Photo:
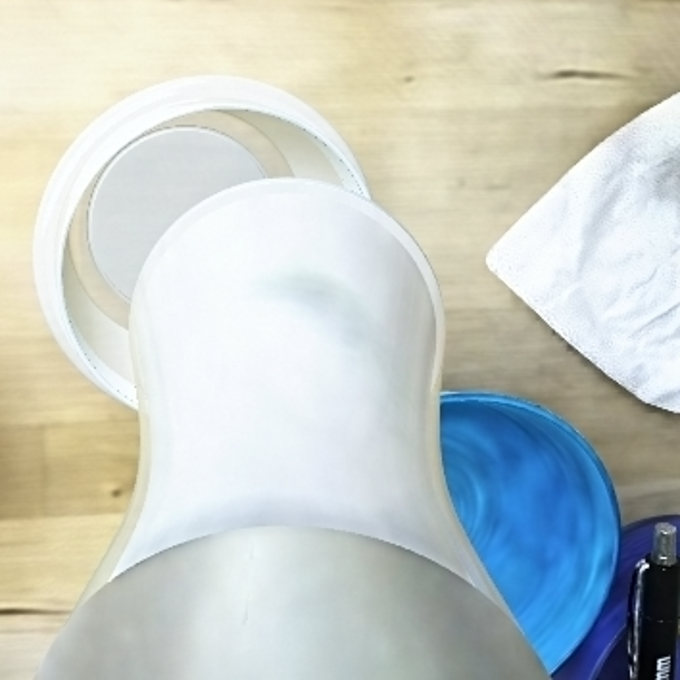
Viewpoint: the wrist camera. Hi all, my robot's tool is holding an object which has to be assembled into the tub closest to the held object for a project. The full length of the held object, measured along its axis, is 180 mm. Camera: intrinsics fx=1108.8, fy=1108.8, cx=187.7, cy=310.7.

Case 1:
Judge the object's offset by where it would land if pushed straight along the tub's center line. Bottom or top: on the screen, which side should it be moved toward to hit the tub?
bottom

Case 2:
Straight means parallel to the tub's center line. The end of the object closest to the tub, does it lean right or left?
It leans right.
